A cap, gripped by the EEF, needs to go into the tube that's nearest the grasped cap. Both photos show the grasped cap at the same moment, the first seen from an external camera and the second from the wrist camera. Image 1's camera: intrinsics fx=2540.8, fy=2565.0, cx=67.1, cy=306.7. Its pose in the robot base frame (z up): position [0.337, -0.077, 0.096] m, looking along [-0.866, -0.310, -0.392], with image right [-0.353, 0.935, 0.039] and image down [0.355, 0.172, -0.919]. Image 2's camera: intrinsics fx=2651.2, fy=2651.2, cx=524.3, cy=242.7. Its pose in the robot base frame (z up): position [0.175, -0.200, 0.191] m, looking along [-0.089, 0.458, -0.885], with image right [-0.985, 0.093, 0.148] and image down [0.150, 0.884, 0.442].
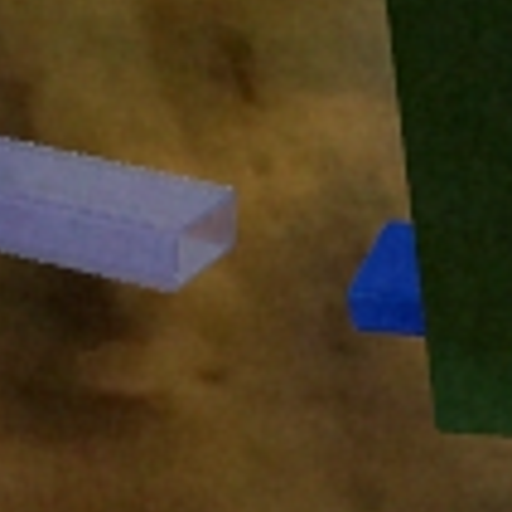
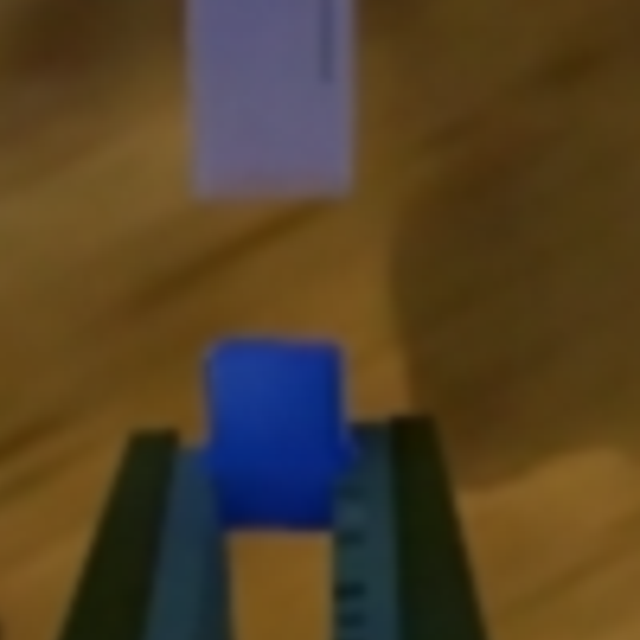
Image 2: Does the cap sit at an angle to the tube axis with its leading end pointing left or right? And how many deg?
left, 2.7°

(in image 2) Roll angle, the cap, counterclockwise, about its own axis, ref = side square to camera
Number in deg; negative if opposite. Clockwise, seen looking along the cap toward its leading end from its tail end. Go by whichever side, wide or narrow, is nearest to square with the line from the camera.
12.6

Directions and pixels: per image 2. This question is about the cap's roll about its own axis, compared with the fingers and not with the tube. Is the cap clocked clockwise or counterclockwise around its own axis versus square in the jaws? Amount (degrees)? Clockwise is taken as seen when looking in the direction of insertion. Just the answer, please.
counterclockwise, 10.2°

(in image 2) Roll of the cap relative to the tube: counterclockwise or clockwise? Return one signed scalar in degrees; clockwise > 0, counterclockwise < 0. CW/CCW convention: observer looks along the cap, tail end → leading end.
-15.2

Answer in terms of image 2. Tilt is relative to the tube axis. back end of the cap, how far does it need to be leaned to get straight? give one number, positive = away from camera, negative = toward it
+8.6°

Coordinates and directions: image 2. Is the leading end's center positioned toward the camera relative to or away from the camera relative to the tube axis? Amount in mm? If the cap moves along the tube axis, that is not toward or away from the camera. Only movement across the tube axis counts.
toward, 0.1 mm

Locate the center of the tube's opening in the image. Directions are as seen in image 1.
x=205, y=240

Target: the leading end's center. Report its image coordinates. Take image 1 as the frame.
x=369, y=275

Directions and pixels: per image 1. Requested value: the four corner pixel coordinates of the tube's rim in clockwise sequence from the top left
x=178, y=235, x=235, y=195, x=232, y=244, x=175, y=286

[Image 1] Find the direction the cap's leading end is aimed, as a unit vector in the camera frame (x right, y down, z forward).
[-0.89, -0.06, 0.44]

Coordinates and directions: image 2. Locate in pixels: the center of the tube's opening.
x=271, y=184

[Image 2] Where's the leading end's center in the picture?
x=274, y=348

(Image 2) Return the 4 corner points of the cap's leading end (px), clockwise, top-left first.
x=213, y=339, x=345, y=341, x=336, y=359, x=202, y=356

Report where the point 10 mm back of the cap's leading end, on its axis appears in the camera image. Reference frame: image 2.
x=281, y=482

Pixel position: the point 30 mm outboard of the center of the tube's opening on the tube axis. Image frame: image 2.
x=273, y=562

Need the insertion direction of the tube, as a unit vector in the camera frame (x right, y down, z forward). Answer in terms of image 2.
[0.04, -0.90, -0.44]

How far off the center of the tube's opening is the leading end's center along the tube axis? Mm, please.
12.5 mm

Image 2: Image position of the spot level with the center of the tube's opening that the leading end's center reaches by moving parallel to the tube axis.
x=273, y=185

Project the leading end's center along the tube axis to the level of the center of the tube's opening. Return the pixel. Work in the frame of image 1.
x=206, y=237

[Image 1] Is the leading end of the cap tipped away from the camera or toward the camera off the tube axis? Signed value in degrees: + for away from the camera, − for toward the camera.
1.5

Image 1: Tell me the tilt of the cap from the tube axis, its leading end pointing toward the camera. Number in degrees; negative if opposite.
-1.5
